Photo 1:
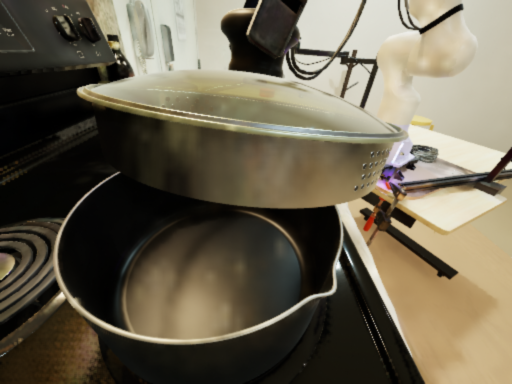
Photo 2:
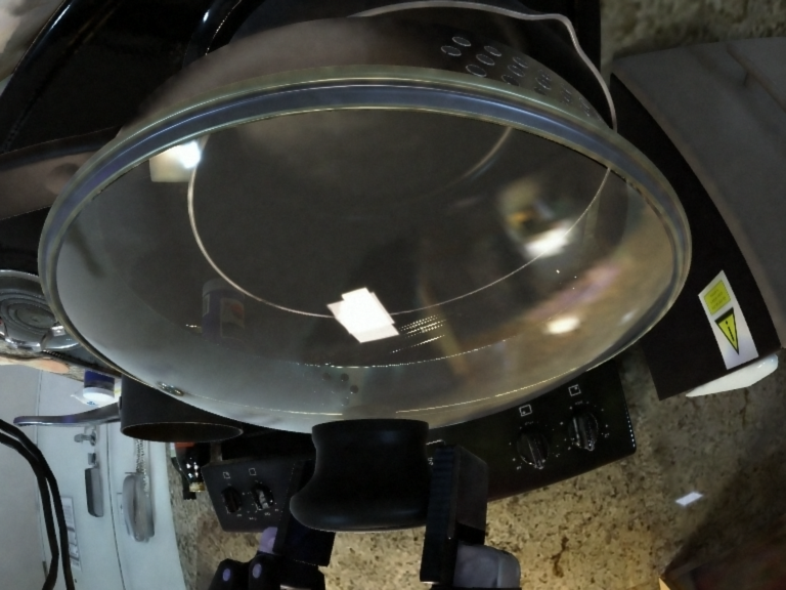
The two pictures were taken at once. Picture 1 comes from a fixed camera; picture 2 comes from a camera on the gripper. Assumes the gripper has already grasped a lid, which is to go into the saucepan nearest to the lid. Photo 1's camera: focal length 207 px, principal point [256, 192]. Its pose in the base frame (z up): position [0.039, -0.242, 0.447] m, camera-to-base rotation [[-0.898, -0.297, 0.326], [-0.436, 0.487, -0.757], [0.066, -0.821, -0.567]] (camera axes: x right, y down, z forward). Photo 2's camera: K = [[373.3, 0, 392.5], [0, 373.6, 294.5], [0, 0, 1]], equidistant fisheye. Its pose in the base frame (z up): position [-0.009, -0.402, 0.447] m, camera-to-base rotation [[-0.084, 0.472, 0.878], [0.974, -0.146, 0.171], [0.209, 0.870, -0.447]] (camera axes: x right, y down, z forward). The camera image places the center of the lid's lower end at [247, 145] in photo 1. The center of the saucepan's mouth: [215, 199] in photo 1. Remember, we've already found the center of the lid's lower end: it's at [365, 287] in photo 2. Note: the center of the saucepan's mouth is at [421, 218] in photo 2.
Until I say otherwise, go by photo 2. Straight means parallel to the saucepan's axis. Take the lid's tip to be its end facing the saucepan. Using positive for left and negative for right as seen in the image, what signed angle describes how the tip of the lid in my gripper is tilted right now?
-9°
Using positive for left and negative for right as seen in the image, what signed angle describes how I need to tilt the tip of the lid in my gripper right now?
9°
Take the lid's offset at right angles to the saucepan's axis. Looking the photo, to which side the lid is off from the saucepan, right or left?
Left
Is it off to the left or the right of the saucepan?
left
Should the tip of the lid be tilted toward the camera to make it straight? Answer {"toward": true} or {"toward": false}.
{"toward": true}
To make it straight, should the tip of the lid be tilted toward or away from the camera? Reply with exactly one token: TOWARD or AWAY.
TOWARD
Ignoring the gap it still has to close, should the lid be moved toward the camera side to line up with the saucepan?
No
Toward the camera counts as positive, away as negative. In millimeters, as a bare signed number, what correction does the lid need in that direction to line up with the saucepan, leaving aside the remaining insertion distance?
-18.6
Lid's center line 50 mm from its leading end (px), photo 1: [255, 77]
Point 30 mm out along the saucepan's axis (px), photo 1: [213, 167]
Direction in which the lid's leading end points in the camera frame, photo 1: [-0.13, 0.89, 0.44]
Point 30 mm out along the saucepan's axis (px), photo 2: [438, 271]
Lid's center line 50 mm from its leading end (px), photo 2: [369, 422]
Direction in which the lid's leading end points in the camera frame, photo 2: [-0.06, -0.88, 0.47]
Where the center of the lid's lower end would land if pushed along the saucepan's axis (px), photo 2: [349, 210]
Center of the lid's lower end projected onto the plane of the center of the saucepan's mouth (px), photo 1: [245, 184]
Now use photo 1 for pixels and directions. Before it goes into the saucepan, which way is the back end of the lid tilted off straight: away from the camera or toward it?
The back end is tilted 8° away from the camera.
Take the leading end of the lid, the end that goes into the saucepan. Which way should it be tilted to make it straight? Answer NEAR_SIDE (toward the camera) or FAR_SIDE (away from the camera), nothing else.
FAR_SIDE
